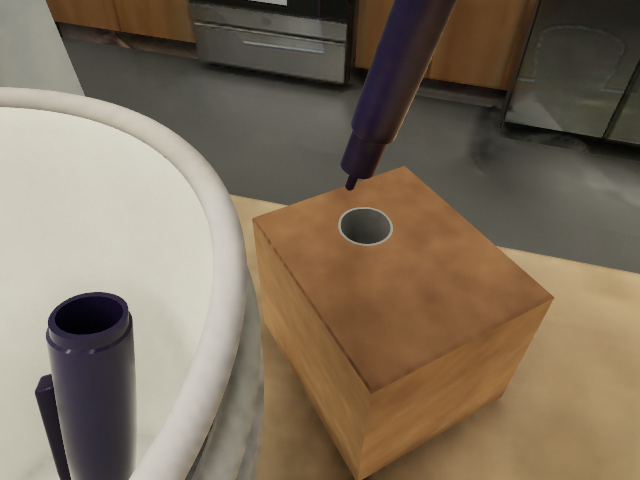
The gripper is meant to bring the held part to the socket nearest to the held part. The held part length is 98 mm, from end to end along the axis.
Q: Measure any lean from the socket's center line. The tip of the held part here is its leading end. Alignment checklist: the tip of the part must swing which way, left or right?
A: right
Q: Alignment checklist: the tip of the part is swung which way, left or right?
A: left
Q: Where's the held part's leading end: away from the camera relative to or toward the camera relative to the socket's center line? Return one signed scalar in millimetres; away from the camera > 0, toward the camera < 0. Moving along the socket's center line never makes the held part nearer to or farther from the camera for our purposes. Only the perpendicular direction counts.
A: 0.7
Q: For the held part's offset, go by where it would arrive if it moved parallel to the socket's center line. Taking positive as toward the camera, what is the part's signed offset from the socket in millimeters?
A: -0.7 mm
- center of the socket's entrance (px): [365, 225]
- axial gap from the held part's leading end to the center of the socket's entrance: 11.9 mm
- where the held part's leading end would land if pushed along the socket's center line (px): [346, 222]
